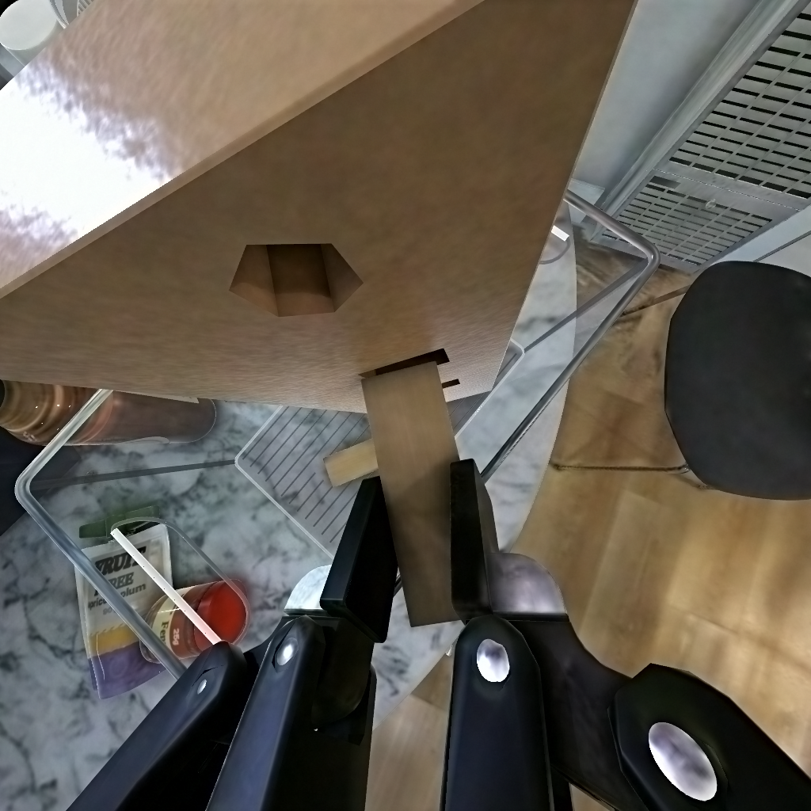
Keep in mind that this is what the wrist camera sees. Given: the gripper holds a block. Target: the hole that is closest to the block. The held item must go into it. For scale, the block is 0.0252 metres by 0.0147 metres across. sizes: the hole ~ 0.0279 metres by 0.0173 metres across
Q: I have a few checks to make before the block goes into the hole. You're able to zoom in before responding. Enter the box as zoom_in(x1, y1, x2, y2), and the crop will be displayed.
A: zoom_in(170, 280, 530, 640)
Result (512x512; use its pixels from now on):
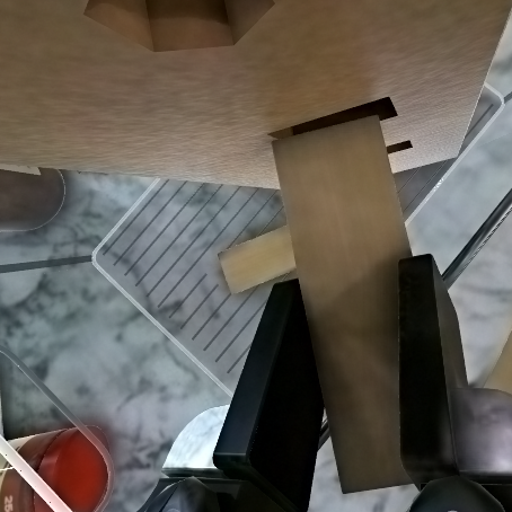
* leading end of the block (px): (327, 134)
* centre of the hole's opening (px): (336, 124)
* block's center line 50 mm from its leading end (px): (374, 343)
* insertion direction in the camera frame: [-0.22, -0.97, 0.13]
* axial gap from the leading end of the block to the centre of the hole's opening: 0.9 mm
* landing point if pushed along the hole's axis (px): (327, 131)

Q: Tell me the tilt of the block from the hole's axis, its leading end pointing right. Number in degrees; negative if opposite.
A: 0

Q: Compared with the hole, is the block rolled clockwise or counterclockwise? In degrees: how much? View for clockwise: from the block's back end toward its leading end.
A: clockwise, 8°

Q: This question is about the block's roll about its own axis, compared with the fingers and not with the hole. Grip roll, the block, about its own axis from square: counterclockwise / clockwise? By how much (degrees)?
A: clockwise, 14°

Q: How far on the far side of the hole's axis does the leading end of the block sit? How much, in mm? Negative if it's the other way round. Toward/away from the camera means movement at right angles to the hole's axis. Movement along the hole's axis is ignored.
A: 4.2
